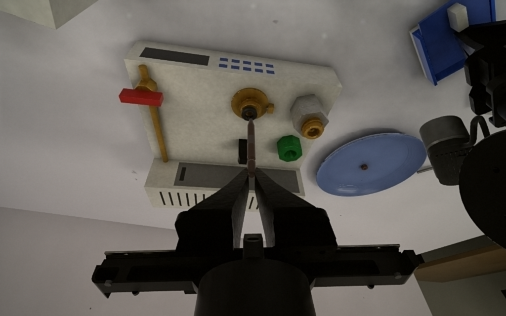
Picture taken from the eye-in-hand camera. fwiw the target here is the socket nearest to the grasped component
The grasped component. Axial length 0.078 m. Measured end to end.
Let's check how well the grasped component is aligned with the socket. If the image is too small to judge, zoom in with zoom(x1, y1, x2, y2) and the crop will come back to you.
zoom(190, 80, 290, 180)
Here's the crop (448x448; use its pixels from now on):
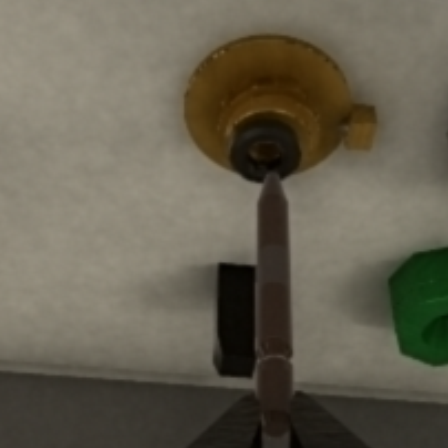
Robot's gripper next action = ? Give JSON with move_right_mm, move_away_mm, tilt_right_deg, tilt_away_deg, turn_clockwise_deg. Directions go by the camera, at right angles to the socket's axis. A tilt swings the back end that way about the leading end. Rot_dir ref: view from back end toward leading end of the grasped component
{"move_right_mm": -1.5, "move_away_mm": -0.3, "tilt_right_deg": 1, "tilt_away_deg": 2, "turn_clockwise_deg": 0}
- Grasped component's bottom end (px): [272, 177]
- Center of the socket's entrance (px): [265, 159]
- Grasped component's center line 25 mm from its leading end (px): [273, 246]
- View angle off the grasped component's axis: 38 degrees
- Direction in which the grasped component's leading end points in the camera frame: [-0.01, -0.75, 0.66]
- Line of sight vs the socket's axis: 39 degrees
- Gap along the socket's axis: 6.5 mm
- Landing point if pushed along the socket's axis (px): [271, 160]
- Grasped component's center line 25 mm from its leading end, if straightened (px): [274, 248]
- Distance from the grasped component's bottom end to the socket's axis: 1.6 mm
